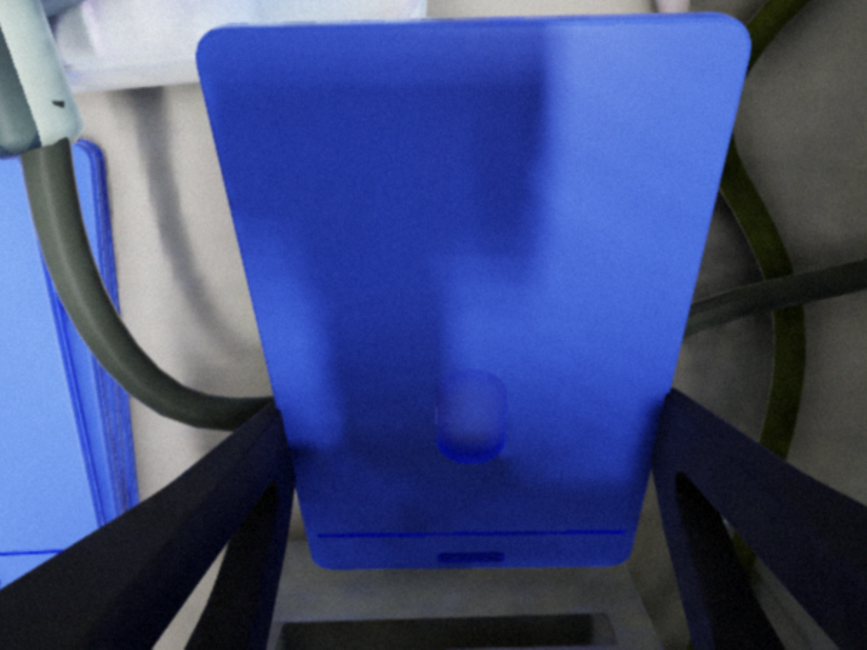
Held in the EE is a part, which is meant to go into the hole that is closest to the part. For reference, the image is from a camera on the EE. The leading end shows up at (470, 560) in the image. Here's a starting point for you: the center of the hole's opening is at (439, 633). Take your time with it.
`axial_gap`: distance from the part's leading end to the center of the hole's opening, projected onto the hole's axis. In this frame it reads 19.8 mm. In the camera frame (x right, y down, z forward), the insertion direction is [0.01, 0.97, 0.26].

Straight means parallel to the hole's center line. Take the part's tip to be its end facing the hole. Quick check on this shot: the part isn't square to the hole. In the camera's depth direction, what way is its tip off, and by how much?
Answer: Away from the camera, 19°

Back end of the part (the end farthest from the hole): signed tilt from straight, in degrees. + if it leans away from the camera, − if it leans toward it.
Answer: -19°

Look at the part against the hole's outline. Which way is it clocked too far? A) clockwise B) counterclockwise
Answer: A

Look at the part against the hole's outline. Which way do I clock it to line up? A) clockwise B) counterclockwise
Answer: B

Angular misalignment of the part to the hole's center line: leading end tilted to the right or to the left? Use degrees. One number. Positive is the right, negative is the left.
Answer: 0
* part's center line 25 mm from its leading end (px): (470, 485)
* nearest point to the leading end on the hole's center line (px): (437, 559)
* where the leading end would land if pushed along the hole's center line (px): (470, 634)
